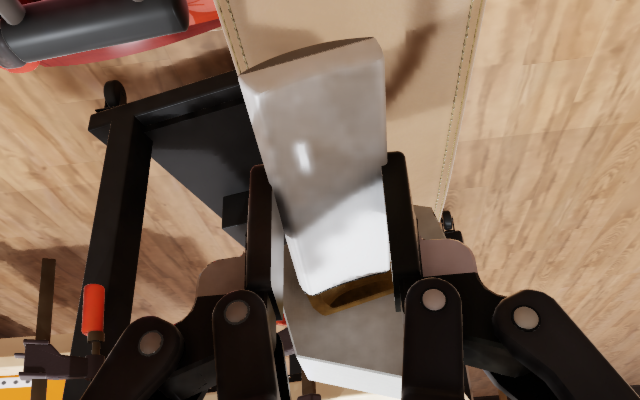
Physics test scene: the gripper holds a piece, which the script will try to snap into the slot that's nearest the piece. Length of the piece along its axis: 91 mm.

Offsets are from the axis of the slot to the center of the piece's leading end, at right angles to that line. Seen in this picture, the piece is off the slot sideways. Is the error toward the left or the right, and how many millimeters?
Toward the left, 7.5 mm

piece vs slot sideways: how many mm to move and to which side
7.5 mm, right

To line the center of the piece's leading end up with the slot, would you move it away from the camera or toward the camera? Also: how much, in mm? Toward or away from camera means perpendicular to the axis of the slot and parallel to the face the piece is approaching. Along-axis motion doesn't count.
Away, 0.9 mm

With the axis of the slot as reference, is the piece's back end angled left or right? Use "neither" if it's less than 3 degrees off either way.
neither

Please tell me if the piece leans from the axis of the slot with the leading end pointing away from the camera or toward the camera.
Toward

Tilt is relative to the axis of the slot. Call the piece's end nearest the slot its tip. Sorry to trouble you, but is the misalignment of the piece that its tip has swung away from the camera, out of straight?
No
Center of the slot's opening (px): x=367, y=277
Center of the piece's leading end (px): x=345, y=275
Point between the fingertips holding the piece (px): x=330, y=178
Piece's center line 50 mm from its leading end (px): x=330, y=182
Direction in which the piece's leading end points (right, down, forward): [0.12, 0.61, 0.79]
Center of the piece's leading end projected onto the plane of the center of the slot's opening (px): x=346, y=281
